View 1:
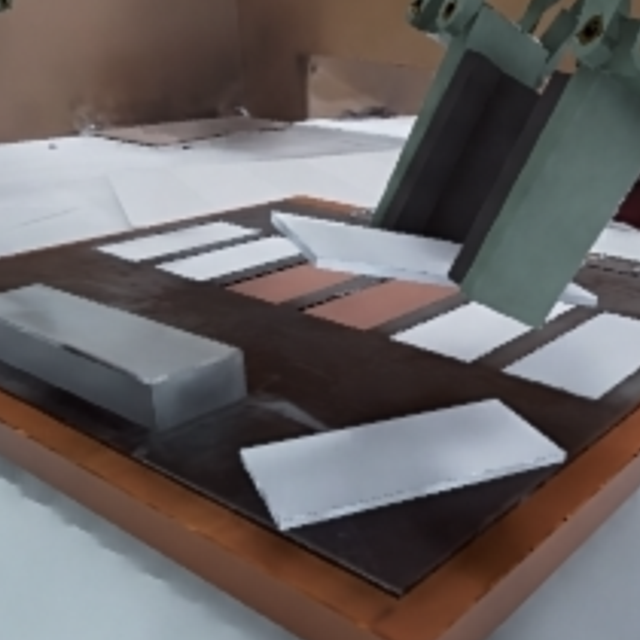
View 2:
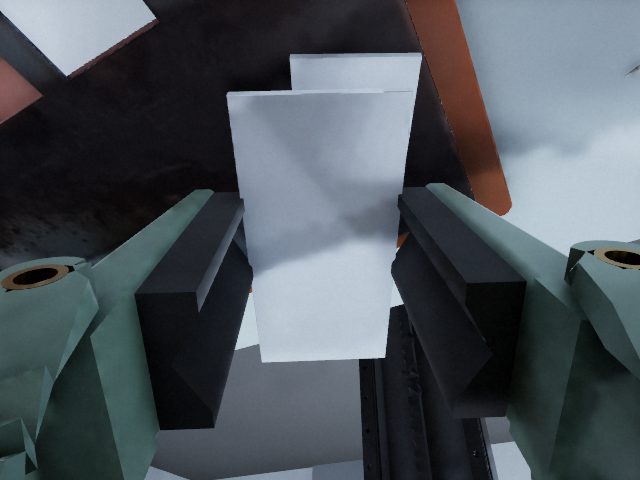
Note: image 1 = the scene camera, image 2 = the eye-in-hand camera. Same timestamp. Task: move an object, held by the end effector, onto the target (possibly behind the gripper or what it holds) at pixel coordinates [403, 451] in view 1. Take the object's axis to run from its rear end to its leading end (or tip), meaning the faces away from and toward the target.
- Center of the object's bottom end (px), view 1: (436, 264)
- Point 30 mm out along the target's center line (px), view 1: (404, 341)
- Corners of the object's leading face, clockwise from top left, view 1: (270, 220), (524, 262), (595, 306), (315, 267)
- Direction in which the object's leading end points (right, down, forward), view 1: [-0.26, 0.90, 0.36]
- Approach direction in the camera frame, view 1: [-0.02, 0.91, 0.42]
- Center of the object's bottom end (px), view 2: (321, 248)
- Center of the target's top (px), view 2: (351, 168)
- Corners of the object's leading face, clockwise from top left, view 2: (227, 91), (410, 87), (383, 351), (262, 356)
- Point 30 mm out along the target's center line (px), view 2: (353, 236)
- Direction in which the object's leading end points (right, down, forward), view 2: [-0.04, -0.57, 0.82]
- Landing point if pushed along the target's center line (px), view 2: (324, 136)
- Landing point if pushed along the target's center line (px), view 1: (433, 427)
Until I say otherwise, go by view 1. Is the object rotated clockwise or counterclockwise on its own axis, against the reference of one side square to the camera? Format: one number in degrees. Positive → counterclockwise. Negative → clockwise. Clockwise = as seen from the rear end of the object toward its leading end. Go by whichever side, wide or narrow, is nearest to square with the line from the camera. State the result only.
30
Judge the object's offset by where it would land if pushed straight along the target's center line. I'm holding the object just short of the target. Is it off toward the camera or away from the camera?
It's off away from the camera.
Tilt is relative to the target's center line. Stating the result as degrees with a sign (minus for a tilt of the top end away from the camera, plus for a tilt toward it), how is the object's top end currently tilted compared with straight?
-3°
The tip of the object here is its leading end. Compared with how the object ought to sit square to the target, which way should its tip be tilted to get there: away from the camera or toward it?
Away from the camera
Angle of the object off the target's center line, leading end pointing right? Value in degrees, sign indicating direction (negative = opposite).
-14
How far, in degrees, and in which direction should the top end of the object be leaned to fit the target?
14° to the left
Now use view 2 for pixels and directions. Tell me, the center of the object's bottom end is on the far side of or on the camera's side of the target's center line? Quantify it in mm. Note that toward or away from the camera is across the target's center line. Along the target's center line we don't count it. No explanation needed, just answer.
12.7 mm to the camera's side
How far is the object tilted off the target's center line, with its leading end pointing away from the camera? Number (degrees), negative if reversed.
14
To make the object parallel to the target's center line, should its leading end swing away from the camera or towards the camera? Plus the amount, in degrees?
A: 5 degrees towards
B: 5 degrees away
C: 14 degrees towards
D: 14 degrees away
C
